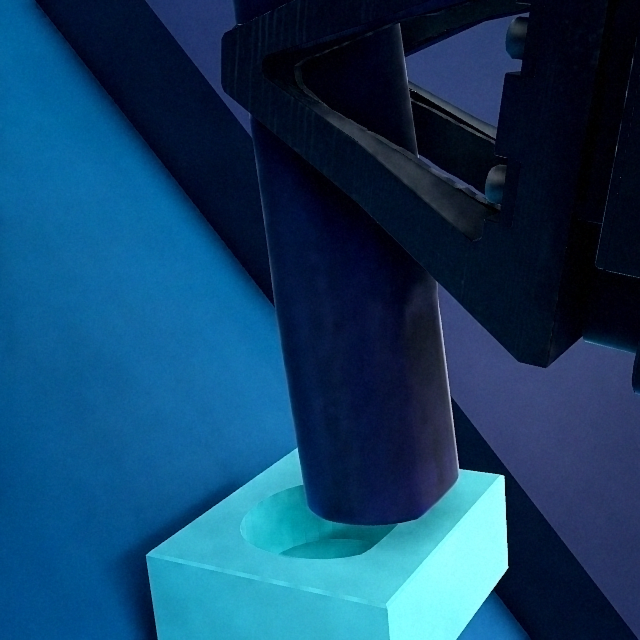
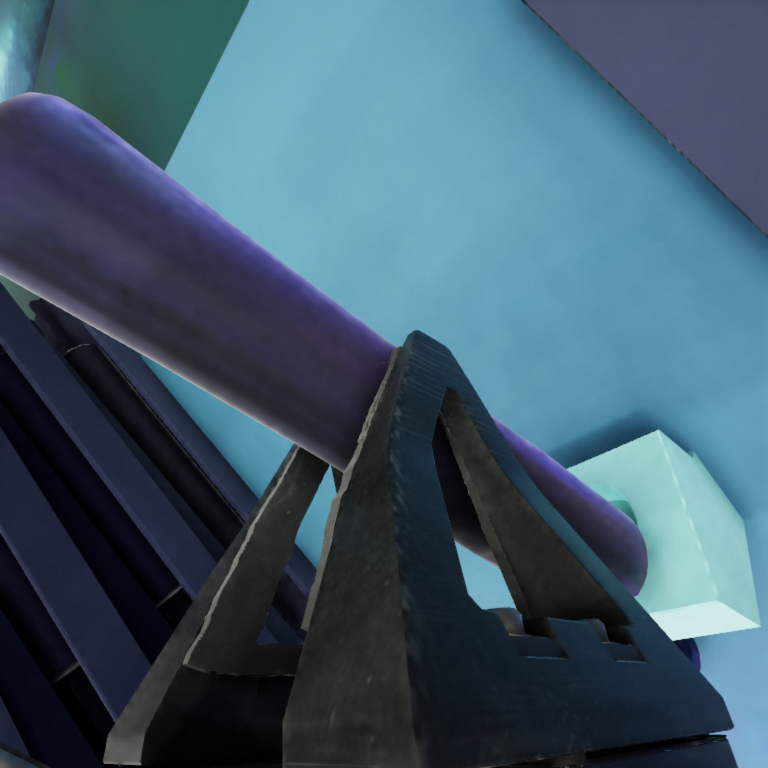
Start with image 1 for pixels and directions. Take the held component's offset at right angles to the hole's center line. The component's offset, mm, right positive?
12.7 mm
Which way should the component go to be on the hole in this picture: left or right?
left
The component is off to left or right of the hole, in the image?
Right
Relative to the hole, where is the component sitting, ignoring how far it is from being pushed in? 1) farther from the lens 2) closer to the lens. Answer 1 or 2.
2
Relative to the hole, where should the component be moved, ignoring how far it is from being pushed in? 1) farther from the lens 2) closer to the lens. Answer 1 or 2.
1
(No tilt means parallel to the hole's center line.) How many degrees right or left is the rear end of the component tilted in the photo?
3° left.
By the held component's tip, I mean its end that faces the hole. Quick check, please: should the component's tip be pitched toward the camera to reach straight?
No
